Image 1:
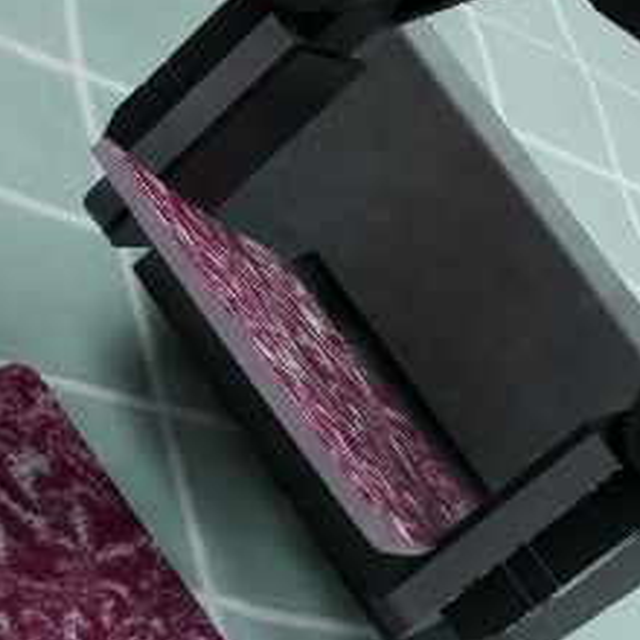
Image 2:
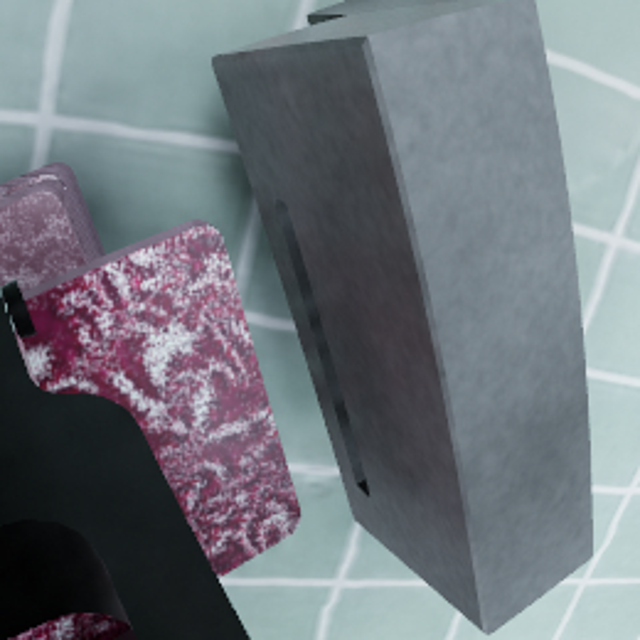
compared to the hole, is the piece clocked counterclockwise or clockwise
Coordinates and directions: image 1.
counterclockwise

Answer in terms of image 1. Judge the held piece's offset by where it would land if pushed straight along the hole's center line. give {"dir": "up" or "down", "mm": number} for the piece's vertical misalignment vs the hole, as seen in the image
{"dir": "up", "mm": 2.4}

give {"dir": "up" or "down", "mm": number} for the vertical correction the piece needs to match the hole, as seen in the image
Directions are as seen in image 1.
{"dir": "down", "mm": 2.4}

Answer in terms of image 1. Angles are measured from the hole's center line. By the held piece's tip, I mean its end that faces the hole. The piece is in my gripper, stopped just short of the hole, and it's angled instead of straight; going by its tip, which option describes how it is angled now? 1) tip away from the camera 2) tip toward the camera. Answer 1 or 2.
1

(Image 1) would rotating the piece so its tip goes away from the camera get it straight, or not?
no

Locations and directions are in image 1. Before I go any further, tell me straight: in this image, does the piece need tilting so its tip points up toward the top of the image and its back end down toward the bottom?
Yes
